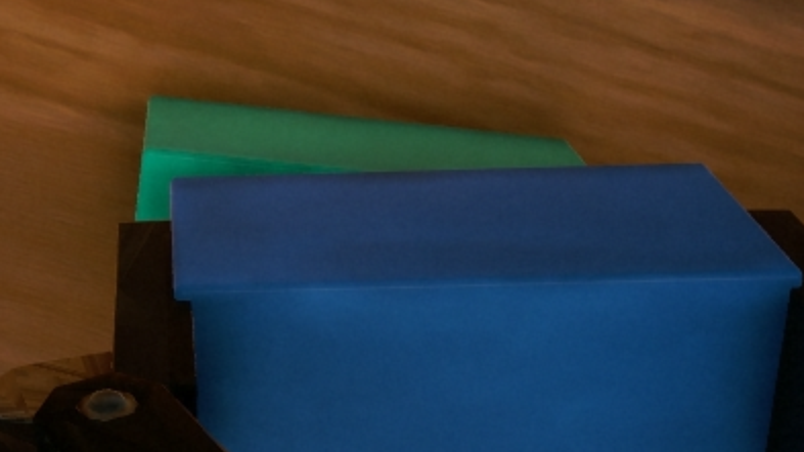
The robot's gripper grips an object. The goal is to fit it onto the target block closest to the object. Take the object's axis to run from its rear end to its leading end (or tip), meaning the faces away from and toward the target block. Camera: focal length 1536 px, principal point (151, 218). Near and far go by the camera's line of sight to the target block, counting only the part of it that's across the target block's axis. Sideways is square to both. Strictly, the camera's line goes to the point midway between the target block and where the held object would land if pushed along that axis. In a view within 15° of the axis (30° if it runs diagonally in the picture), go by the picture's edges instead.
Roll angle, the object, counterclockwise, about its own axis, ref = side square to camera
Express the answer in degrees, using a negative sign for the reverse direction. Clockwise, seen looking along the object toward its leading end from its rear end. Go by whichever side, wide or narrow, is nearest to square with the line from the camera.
-22
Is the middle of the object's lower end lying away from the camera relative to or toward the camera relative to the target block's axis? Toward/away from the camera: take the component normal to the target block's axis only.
toward
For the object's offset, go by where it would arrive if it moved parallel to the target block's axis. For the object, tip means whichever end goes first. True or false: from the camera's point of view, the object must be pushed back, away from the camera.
True
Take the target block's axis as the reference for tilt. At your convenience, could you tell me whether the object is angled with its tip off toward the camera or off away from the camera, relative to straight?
Toward
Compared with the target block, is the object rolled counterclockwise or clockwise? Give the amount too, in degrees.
counterclockwise, 8°
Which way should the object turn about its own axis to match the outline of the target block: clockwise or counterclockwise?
clockwise
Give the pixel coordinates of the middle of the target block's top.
(365, 282)
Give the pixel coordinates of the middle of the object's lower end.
(430, 282)
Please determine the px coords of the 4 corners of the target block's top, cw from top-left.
(142, 147), (623, 200), (578, 410), (118, 361)
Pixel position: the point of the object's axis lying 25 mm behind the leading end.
(473, 391)
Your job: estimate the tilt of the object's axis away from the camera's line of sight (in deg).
28°
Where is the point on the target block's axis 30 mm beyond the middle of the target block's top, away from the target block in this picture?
(395, 379)
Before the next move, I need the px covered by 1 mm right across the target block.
7.9
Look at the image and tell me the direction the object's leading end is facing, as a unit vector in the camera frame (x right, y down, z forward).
[-0.01, -0.40, 0.92]
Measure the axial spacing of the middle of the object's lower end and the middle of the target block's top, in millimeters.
16.8 mm
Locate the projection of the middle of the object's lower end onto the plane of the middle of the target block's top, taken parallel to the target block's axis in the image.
(411, 235)
